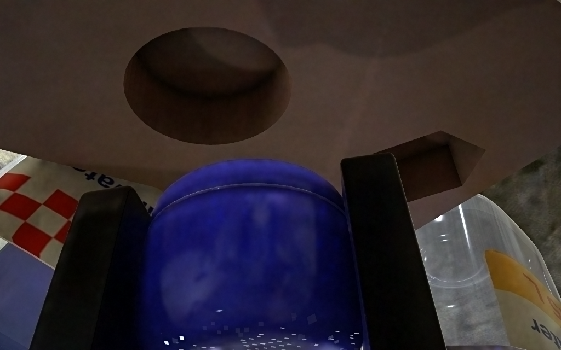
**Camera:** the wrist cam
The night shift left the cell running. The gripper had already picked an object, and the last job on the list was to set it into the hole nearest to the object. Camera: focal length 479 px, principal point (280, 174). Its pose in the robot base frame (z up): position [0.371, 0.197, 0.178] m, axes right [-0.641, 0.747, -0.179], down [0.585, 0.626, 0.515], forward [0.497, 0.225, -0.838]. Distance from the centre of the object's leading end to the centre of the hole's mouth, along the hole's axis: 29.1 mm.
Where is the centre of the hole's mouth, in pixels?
(210, 94)

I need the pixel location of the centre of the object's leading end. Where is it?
(250, 212)

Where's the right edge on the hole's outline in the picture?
(292, 94)

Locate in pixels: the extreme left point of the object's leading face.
(154, 212)

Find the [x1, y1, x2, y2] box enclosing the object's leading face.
[154, 153, 343, 254]

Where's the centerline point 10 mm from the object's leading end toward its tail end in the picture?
(251, 272)

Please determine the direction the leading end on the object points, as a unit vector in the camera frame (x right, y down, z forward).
[-0.05, -0.81, 0.59]

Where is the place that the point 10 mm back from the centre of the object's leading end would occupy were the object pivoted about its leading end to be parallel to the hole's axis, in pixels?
(253, 273)

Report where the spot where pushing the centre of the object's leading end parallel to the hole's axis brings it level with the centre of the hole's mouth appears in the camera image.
(244, 78)

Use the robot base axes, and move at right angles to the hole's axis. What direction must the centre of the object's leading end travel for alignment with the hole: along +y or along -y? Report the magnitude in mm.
2.9 mm -y

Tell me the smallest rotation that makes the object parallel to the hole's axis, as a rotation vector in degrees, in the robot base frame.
[-2, 1, 0]

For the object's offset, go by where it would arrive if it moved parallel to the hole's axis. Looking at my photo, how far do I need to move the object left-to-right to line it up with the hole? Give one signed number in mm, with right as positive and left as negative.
-6.6 mm

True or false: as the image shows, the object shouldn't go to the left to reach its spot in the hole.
False

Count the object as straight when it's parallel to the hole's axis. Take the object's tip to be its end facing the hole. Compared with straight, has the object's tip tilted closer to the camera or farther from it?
Farther from the camera.

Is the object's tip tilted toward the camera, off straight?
No.

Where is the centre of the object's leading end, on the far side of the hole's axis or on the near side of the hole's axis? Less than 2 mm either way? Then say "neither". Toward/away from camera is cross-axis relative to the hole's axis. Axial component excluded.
near side

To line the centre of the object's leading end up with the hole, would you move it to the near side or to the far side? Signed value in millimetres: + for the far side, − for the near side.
4.4

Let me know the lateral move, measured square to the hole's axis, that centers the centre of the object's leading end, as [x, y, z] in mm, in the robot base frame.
[7.4, -2.9, 0.1]

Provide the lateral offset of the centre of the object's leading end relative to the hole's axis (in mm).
7.9
